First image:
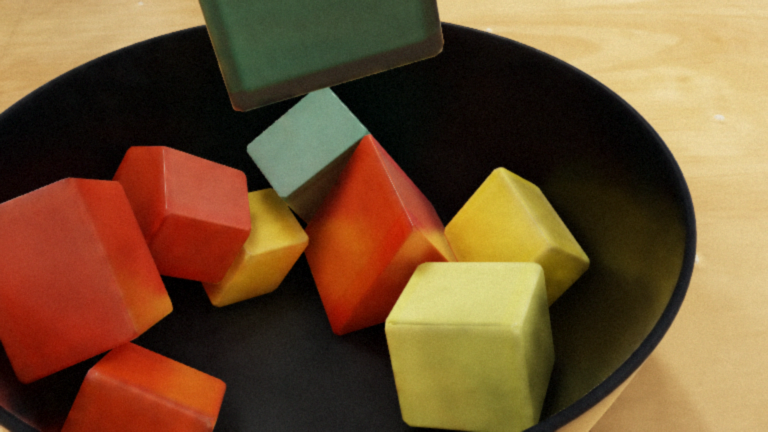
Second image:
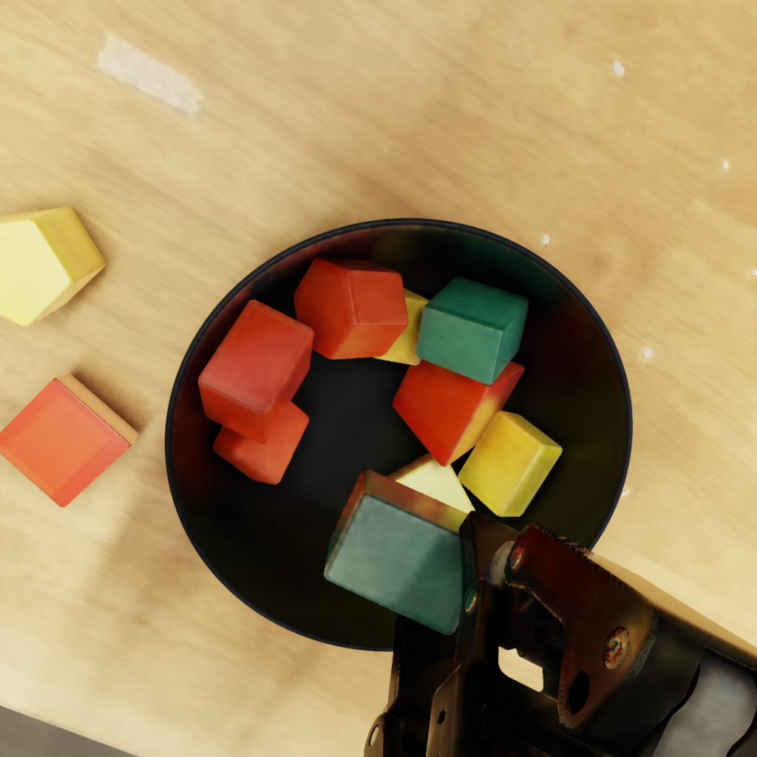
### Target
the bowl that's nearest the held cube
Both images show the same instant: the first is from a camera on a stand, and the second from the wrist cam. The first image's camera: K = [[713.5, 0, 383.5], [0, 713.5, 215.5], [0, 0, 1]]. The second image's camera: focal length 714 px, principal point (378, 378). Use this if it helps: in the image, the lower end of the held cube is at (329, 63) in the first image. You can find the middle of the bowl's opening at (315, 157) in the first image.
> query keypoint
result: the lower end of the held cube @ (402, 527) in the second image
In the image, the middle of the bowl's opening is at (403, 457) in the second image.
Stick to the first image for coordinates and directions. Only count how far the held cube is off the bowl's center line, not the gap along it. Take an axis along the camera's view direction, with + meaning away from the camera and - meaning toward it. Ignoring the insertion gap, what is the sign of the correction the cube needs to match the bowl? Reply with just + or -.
+

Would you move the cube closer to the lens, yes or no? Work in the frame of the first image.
No

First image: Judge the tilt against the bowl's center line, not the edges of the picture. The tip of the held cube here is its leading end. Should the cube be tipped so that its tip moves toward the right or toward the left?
Its tip should move toward the left.

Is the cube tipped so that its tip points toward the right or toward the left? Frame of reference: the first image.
Its tip points toward the right.

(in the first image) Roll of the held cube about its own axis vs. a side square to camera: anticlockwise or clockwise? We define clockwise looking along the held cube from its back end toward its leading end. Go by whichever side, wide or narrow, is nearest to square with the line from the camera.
anticlockwise

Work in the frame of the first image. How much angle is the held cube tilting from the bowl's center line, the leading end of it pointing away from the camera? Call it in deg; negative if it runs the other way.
-8

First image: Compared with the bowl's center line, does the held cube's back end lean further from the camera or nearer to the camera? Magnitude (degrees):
8° further
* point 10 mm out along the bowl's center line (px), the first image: (313, 121)
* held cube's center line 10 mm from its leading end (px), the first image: (317, 13)
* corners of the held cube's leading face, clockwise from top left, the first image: (224, 71), (405, 20), (448, 54), (235, 116)
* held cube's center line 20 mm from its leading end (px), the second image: (405, 547)
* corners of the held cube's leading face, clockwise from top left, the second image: (364, 464), (476, 517), (440, 589), (329, 538)
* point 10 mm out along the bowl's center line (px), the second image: (407, 469)
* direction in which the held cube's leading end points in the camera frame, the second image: [0.00, -0.09, 1.00]
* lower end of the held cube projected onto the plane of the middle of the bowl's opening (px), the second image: (394, 486)
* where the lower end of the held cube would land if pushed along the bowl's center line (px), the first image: (335, 184)

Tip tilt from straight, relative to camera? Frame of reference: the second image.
14° away from the camera.

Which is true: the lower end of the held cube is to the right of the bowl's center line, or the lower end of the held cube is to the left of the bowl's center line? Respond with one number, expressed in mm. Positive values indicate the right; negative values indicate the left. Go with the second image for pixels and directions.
-5.8

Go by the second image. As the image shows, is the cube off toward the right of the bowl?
No
